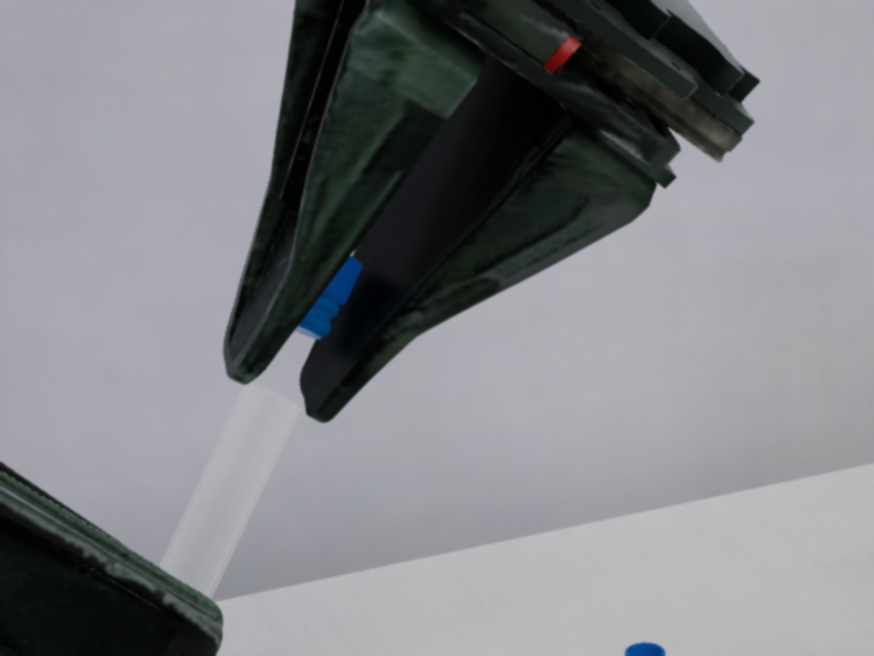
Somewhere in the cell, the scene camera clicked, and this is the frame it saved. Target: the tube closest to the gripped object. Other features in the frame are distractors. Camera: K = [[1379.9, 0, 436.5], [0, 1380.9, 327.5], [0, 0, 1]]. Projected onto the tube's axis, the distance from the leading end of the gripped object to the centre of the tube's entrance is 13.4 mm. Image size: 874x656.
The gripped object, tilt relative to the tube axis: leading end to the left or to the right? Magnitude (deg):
right, 2 degrees

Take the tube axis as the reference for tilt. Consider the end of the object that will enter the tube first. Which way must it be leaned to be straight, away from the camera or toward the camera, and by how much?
Away from the camera, 4°

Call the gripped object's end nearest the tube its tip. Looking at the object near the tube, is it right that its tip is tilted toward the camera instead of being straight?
Yes
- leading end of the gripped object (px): (300, 329)
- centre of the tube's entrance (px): (274, 392)
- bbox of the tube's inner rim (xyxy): [248, 380, 301, 404]
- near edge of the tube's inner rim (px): (275, 392)
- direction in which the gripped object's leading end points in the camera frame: [-0.38, 0.91, -0.18]
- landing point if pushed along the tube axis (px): (271, 391)
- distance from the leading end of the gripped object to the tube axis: 2.6 mm
